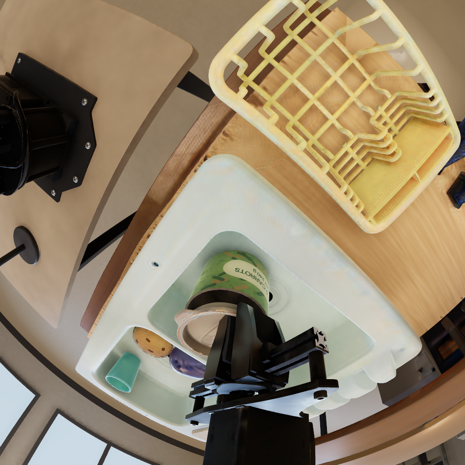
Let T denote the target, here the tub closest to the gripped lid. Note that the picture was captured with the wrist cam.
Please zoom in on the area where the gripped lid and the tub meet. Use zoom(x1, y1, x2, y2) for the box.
zoom(140, 250, 290, 400)
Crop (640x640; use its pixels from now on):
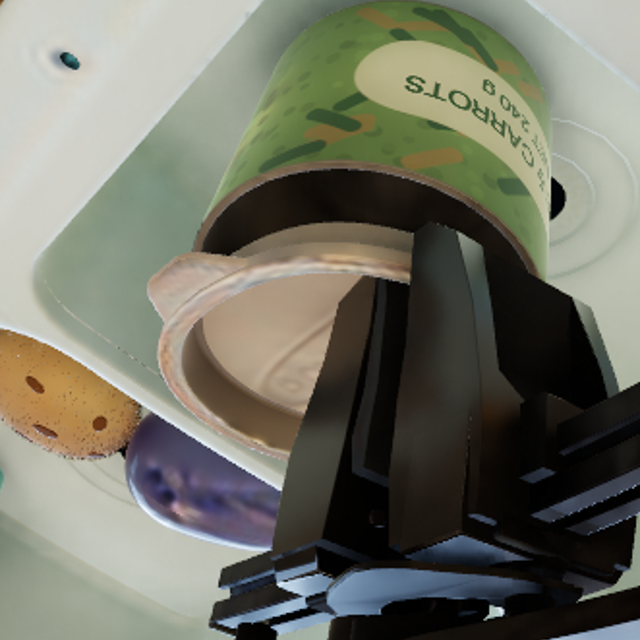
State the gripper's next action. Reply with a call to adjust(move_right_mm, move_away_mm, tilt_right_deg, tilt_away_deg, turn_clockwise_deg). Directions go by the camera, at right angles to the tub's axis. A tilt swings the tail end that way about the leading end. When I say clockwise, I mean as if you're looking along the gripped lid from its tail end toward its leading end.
adjust(0.4, -0.2, -6, -7, 0)
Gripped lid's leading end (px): [354, 333]
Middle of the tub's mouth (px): [364, 305]
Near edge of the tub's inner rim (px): [396, 175]
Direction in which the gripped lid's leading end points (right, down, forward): [0.07, -0.52, 0.85]
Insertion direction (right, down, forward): [0.15, -0.39, 0.91]
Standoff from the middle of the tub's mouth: 7.1 mm
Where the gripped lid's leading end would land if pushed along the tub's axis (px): [361, 305]
